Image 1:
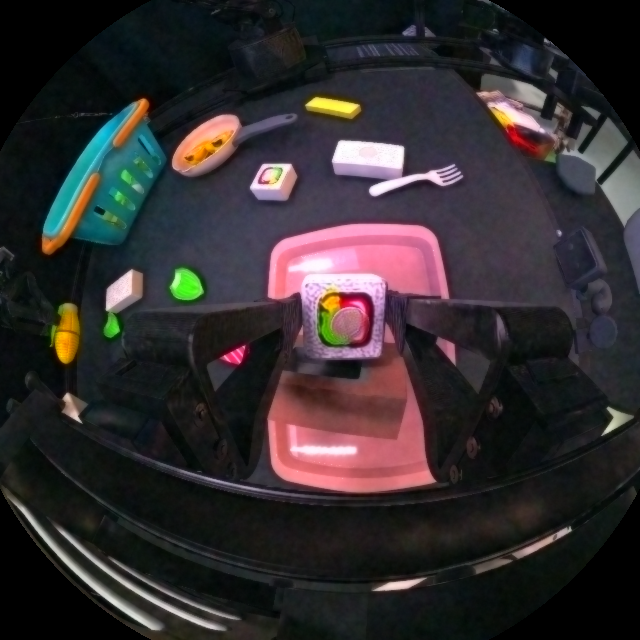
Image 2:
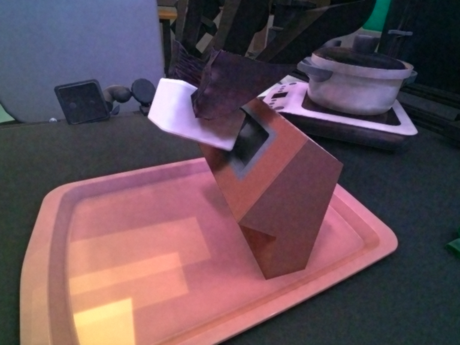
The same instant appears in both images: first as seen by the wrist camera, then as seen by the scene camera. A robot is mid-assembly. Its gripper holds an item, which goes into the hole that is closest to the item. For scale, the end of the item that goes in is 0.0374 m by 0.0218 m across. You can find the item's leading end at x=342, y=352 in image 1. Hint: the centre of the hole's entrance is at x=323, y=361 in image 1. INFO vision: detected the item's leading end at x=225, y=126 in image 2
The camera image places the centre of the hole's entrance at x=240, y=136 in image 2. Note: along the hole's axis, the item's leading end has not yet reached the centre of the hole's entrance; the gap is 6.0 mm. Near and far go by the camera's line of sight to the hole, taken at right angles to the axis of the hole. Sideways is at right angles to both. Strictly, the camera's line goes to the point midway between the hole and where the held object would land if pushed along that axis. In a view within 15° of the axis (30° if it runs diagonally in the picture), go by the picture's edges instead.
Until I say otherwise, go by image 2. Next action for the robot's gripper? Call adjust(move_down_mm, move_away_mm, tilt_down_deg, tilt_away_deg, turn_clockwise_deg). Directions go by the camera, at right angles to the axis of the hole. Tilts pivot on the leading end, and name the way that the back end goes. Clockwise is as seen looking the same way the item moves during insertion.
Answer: adjust(0.4, -9.6, -8, -1, 15)

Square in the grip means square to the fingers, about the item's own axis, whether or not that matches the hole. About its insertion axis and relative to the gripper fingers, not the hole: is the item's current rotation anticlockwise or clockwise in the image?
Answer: anticlockwise

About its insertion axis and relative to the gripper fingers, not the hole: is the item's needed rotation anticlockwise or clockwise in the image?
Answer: clockwise
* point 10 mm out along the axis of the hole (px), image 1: x=323, y=344
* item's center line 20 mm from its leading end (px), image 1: x=343, y=313
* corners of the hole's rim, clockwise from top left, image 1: x=294, y=346, x=363, y=353, x=358, y=380, x=279, y=369
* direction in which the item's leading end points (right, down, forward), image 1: [0.01, 0.96, 0.27]
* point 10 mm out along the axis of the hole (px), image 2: x=226, y=128
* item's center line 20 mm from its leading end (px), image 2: x=193, y=114
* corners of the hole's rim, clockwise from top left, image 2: x=240, y=105, x=270, y=134, x=240, y=173, x=217, y=138
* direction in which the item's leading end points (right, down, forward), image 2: [0.82, 0.24, 0.53]
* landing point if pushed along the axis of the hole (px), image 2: x=233, y=131
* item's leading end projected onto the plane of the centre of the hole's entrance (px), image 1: x=342, y=362
